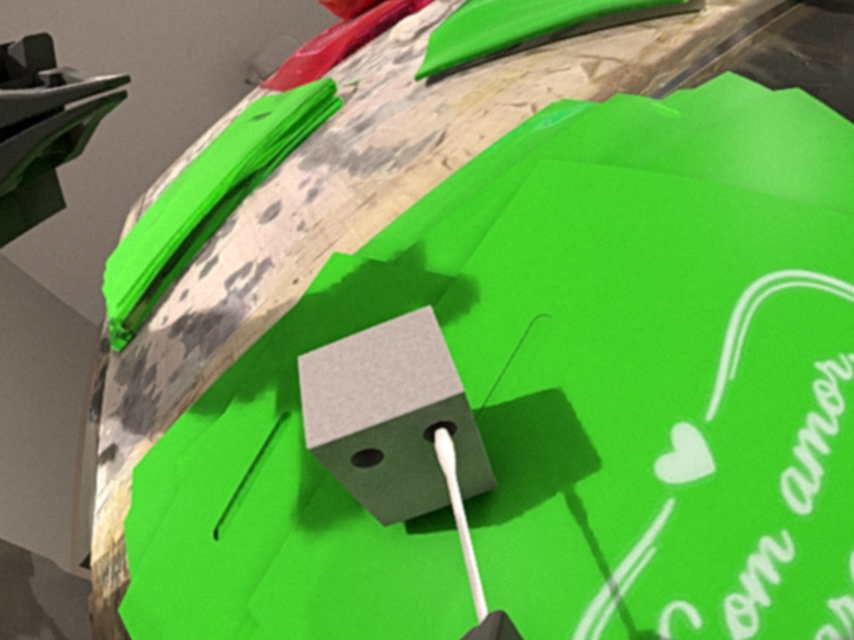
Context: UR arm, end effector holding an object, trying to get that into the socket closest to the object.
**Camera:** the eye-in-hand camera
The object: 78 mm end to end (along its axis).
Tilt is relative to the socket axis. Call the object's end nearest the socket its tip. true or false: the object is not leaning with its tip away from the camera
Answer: false

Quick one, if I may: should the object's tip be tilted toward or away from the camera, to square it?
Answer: Toward

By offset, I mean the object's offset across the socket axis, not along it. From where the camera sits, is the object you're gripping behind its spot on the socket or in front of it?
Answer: In front

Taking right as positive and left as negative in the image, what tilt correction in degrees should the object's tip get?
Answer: -5°

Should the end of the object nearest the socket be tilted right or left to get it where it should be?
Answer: left
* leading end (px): (440, 429)
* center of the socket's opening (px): (440, 431)
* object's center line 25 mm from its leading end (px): (457, 505)
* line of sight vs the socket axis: 57 degrees
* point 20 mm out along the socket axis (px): (460, 491)
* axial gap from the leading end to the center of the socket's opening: 1.7 mm
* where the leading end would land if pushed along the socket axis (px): (438, 424)
